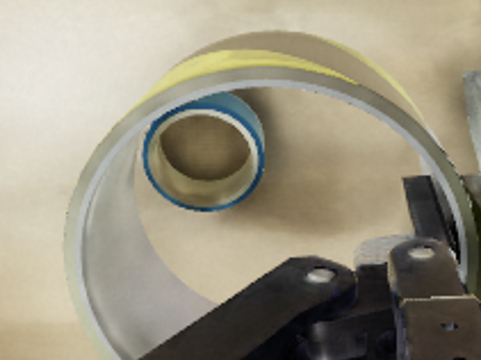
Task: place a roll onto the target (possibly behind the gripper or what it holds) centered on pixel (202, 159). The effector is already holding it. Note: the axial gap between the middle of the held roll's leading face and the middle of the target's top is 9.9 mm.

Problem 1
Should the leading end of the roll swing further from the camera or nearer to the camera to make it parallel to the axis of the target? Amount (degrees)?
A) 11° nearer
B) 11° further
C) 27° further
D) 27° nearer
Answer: A
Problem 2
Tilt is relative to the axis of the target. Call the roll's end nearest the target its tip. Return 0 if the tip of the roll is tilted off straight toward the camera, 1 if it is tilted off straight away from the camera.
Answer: 1
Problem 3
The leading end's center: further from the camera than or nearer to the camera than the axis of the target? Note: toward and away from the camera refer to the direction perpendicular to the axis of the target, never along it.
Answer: further
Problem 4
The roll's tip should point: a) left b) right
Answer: a
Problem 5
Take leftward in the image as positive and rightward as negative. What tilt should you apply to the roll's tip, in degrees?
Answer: 4°
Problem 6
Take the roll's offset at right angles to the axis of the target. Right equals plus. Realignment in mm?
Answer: -20.9 mm
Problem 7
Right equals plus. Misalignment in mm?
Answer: 20.9 mm
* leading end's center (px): (277, 190)
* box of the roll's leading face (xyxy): [119, 30, 435, 328]
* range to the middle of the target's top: 20.4 cm
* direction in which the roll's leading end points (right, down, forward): [0.00, -0.21, 0.98]
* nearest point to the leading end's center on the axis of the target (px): (199, 177)
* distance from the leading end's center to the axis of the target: 21.1 mm
